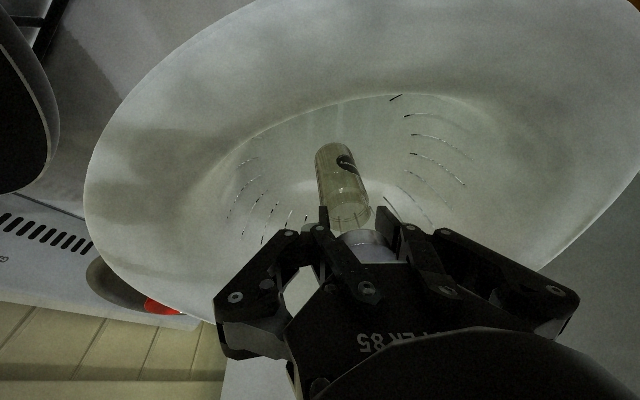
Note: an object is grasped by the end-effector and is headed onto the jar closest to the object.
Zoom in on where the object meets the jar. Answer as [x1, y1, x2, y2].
[290, 190, 410, 310]
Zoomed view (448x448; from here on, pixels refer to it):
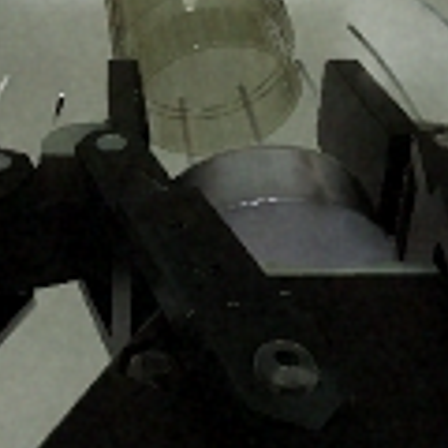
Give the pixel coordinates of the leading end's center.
(255, 234)
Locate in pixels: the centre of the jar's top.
(216, 103)
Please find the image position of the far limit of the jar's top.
(229, 153)
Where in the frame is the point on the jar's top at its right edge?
(303, 82)
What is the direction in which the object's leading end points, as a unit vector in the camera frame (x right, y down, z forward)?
[-0.04, -0.52, 0.86]
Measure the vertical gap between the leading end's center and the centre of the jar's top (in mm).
33
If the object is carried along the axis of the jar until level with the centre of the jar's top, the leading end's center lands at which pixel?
(221, 101)
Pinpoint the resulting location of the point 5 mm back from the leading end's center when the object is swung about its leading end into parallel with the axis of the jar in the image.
(262, 257)
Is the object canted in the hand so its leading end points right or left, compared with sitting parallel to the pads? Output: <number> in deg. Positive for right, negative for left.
-0.6
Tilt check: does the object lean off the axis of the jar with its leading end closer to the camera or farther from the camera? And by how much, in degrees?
13.3 deg farther
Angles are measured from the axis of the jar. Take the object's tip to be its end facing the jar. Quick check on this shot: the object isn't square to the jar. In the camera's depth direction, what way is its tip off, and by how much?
Away from the camera, 13.3°
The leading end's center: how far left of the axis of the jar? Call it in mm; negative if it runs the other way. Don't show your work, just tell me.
-1
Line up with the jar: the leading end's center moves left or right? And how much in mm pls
1 mm left
